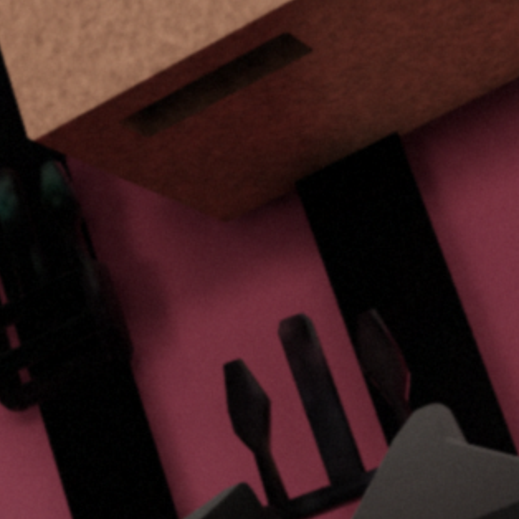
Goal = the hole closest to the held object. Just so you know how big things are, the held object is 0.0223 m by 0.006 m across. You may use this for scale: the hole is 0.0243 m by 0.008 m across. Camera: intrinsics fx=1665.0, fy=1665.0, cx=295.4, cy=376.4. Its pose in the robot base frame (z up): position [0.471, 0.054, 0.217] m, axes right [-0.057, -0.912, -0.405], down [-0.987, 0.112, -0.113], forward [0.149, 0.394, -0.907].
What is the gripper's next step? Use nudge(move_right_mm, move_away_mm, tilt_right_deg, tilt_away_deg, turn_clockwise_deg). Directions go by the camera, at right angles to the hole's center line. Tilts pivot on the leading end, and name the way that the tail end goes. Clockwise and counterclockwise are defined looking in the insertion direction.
nudge(0.2, -0.2, 0, 1, -17)

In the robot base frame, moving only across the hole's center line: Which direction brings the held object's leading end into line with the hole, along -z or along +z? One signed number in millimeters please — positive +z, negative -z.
0.2

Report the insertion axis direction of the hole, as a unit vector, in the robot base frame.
[0.96, 0.28, 0.00]

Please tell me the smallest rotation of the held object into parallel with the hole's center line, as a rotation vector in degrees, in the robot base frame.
[0, 0, -1]

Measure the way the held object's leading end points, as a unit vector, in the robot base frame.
[0.96, 0.29, -0.01]
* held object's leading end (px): (292, 319)
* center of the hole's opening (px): (214, 86)
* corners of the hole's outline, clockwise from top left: (115, 122), (286, 31), (314, 50), (148, 138)
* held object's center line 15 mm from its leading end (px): (334, 437)
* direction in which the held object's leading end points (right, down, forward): [-0.32, -0.91, 0.26]
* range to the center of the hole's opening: 20.5 cm
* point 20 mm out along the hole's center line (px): (265, 234)

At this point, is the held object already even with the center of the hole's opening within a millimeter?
no
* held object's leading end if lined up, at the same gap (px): (294, 318)
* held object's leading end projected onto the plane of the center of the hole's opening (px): (213, 88)
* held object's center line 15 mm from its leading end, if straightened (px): (333, 438)
